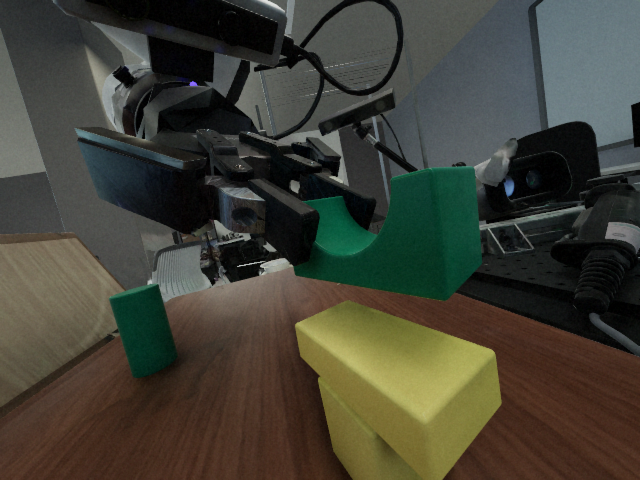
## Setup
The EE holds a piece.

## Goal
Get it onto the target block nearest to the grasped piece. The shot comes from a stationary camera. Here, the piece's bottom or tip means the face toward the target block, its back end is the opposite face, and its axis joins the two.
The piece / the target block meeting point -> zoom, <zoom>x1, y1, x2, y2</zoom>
<zoom>250, 110, 620, 480</zoom>
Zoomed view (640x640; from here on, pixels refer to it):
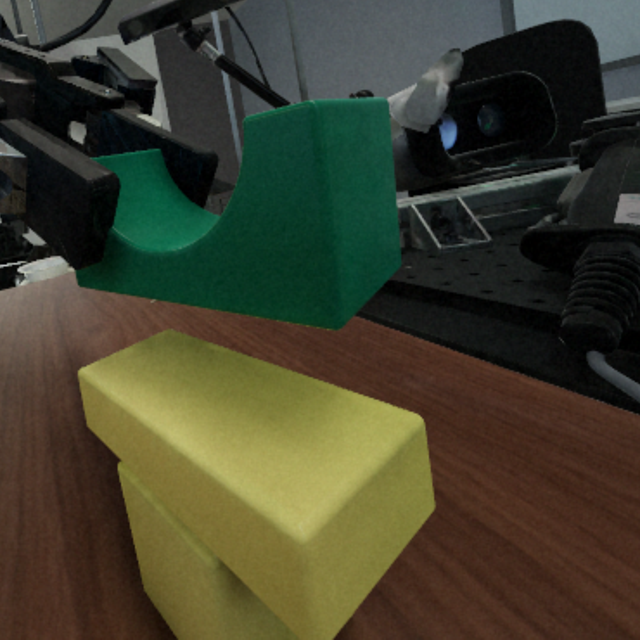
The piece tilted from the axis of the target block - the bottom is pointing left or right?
left
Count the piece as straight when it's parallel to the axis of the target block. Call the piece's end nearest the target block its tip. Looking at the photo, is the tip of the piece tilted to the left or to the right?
To the left.
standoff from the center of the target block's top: 17.2 mm
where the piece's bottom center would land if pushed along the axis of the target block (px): [228, 357]
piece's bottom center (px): [213, 279]
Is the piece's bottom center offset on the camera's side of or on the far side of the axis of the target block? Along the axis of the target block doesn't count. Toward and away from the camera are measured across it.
far side
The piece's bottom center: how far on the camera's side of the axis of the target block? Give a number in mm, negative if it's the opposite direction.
-10.1
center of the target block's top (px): [205, 385]
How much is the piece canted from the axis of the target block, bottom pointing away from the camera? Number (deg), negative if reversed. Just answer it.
2
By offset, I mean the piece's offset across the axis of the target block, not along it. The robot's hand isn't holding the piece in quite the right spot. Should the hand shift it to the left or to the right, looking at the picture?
It should shift it to the left.
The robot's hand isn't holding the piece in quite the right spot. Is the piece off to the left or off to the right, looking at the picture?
It's off to the right.
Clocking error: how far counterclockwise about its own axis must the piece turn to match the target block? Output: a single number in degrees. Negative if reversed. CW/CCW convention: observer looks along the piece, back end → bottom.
-10
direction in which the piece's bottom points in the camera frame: [0.18, 0.97, 0.13]
